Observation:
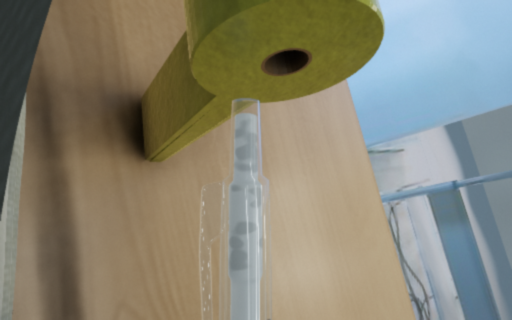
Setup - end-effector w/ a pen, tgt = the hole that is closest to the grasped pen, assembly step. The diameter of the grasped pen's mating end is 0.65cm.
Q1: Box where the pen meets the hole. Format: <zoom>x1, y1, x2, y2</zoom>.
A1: <zoom>120, 20, 390, 290</zoom>
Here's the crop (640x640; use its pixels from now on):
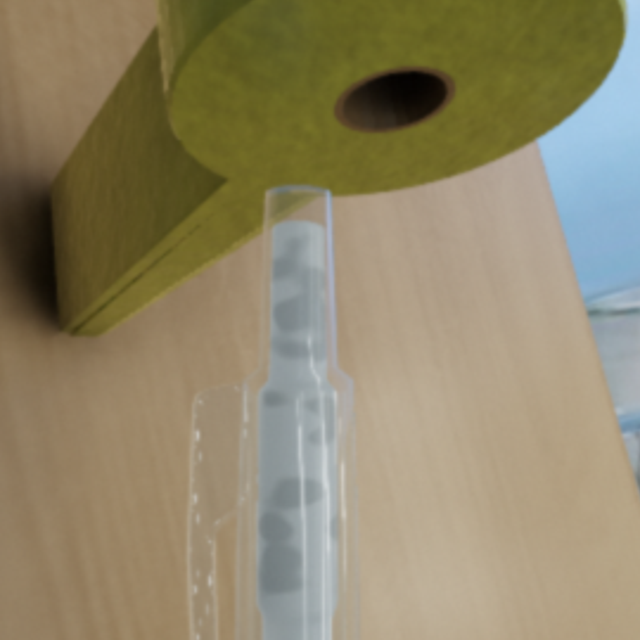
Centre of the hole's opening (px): [394, 102]
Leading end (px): [298, 190]
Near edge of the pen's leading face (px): [293, 181]
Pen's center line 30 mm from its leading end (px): [298, 552]
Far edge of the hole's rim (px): [395, 127]
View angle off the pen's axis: 75 deg
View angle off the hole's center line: 61 deg
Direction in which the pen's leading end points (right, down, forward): [0.00, -1.00, 0.09]
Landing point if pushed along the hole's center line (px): [289, 126]
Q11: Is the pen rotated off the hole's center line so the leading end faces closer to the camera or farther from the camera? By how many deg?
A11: Closer, 8 deg
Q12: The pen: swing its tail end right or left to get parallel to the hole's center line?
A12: Right
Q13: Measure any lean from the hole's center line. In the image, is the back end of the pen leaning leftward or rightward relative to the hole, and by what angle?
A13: Leftward, 9°
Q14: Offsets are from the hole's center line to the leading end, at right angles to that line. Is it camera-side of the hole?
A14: No.
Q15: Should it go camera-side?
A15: Yes.
